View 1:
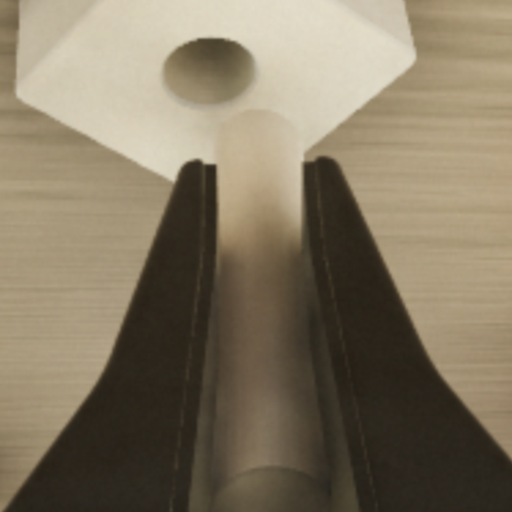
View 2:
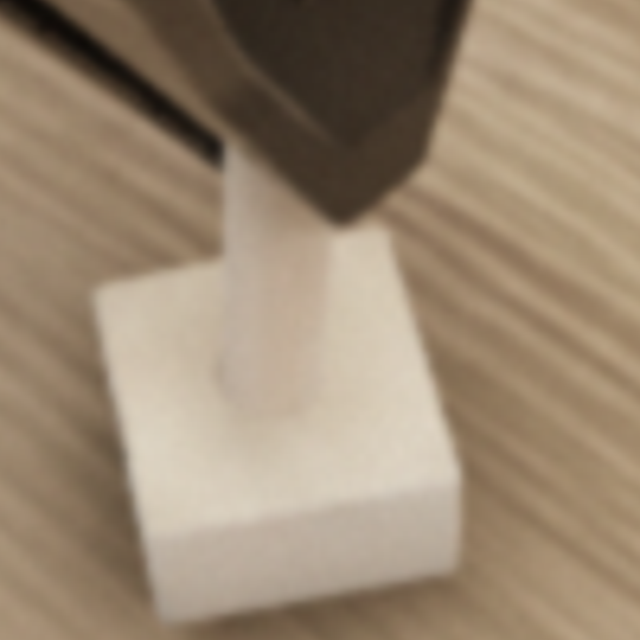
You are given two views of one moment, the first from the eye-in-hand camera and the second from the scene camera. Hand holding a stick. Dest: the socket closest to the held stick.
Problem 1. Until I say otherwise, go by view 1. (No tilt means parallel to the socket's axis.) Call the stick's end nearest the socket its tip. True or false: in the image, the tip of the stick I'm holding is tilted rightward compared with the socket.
True
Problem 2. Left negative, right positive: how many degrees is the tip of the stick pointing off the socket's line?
3°
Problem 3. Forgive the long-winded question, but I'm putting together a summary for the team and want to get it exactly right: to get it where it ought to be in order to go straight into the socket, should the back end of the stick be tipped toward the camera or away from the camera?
Away
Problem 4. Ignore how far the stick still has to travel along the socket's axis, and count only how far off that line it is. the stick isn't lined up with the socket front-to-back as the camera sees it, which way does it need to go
forward, toward the camera
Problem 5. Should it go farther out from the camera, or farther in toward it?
Farther in toward the camera, 4.6 mm.
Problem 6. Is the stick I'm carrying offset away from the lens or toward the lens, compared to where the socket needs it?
It's offset away from the lens.
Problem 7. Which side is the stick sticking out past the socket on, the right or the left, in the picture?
right
